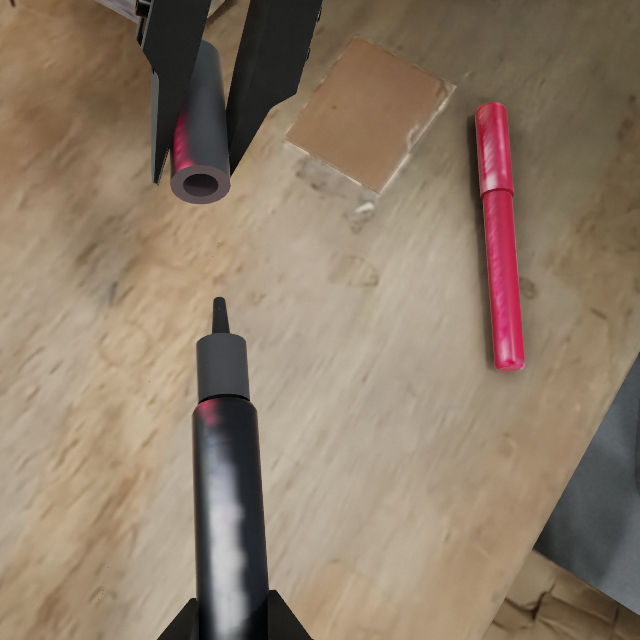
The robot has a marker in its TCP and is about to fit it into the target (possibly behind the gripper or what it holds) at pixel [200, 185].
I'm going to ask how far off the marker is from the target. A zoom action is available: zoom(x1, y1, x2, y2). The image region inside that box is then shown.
zoom(50, 100, 390, 440)
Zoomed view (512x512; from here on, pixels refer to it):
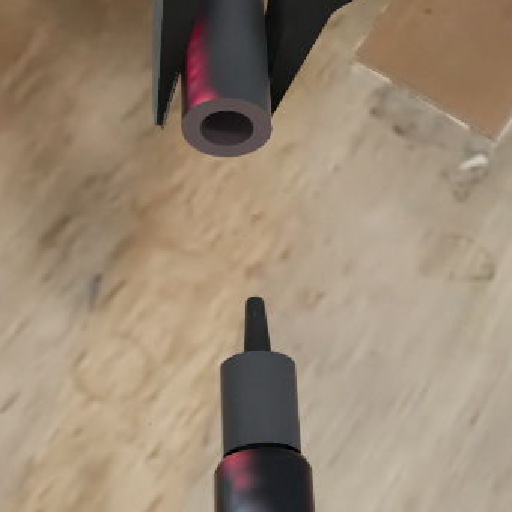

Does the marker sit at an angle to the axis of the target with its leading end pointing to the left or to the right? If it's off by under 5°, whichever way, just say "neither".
neither
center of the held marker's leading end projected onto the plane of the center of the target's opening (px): [246, 140]
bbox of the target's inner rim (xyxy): [200, 110, 253, 145]
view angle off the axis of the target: 50°

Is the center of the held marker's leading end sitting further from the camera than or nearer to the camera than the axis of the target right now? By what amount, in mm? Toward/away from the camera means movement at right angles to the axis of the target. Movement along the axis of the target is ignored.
further, 3.4 mm
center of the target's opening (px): [227, 128]

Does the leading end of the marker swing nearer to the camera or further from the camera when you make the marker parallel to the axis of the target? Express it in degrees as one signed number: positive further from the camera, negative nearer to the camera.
+1
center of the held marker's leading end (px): [254, 300]

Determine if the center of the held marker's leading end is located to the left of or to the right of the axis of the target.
right

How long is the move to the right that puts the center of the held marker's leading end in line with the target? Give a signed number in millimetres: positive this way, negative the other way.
-3.1
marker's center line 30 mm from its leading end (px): [262, 474]
